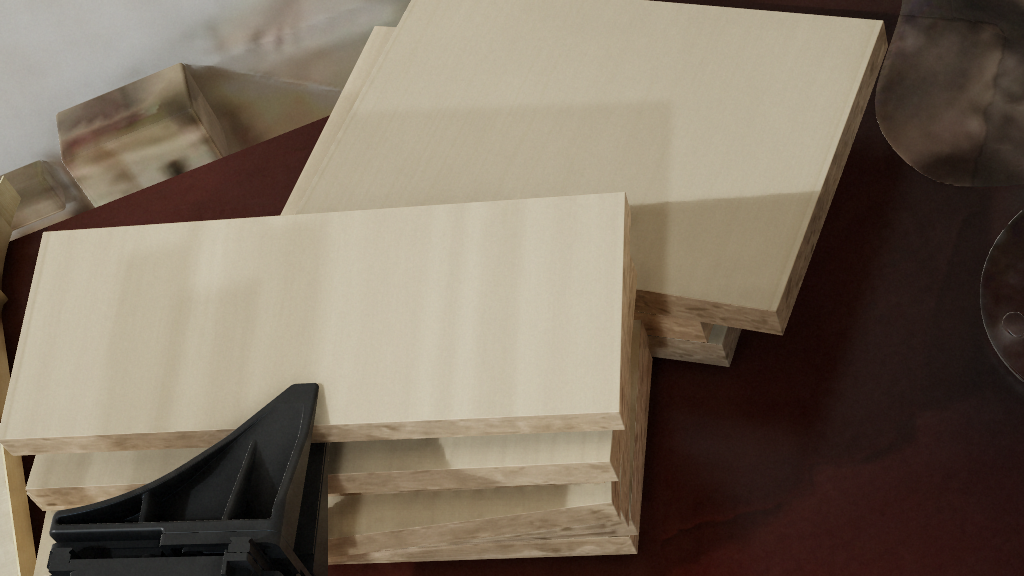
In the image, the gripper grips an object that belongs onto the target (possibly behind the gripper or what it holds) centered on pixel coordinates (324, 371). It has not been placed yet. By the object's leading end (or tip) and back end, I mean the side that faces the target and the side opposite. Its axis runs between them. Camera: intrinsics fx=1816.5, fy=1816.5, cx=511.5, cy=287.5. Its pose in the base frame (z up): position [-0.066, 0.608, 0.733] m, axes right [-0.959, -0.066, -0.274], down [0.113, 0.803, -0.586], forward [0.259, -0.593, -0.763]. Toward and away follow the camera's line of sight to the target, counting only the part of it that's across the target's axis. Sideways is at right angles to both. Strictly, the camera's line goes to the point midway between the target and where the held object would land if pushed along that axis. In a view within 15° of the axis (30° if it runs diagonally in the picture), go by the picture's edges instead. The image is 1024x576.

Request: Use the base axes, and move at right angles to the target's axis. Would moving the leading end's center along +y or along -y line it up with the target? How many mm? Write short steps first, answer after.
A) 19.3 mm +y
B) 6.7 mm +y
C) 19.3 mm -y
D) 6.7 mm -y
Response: Move right ≈ -8.3 mm, along [-0.84, -0.55, 0.00]
Move farther from the camera ≈ -2.6 mm, along [0.55, -0.84, 0.00]
y: -8.3 × -0.55 + -2.6 × -0.84 = 6.7 mm
Answer: B
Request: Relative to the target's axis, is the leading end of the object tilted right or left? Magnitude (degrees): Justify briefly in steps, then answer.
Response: Leading end at [321, 334]
10 mm back along its center line: [315, 322]
If it were straight, that would be at [314, 321]
The difference has a component of 0.4 px right
At about 2.26 px/mm, that's 0.4 / 2.26 = 0.2 mm
Its back end leans asin(0.2 / 10) = 1° that way, so its leading end points left
Answer: left, 1 degree
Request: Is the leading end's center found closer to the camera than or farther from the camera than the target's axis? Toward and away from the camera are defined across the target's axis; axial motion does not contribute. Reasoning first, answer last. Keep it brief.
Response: Leading end at [321, 334], target at [324, 371]
Gap along the axis ≈ 19.9 mm
Pushed straight on, it lands at [337, 358]
Its miss has a component of 4.3 px farther from the camera
Scale that way ≈ 1.65 px/mm
Offset = 4.3 / 1.65 = 2.6 mm
Answer: farther
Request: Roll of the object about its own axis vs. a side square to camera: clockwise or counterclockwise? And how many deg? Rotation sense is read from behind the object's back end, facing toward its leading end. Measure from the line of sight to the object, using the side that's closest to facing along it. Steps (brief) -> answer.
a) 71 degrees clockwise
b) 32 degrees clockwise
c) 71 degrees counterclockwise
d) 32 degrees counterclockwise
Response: Across its leading end, its midline runs from [35, 349] to [628, 317]
Square to the camera, that would run from [48, 492] to [586, 180]
So it's rolled about 32° clockwise
Answer: b
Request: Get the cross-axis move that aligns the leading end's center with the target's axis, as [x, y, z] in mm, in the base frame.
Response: [5.5, 6.7, 0.0]
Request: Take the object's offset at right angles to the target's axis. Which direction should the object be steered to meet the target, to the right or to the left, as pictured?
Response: It should be steered to the left.
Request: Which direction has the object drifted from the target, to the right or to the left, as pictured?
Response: It has drifted to the right.
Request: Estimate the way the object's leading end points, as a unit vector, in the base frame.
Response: [0.08, -0.10, -0.99]
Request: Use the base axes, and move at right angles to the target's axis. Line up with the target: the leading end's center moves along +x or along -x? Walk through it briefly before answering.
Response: Move right ≈ -8.3 mm, along [-0.84, -0.55, 0.00]
Move farther from the camera ≈ -2.6 mm, along [0.55, -0.84, 0.00]
x: -8.3 × -0.84 + -2.6 × 0.55 = 5.5 mm
Answer: +x
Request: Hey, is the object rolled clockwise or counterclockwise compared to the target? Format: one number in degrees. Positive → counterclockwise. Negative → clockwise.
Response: 2
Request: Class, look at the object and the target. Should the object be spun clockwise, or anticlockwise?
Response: clockwise
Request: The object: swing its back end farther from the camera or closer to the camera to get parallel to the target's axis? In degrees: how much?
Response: farther, 7 degrees
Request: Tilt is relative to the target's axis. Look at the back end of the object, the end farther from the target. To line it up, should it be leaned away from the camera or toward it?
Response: Away
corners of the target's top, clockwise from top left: [83, 296], [630, 251], [610, 462], [23, 490]
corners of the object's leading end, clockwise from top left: [57, 250], [631, 211], [625, 430], [12, 456]
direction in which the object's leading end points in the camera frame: [0.20, 0.51, 0.83]
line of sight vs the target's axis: 41 degrees
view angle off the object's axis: 35 degrees
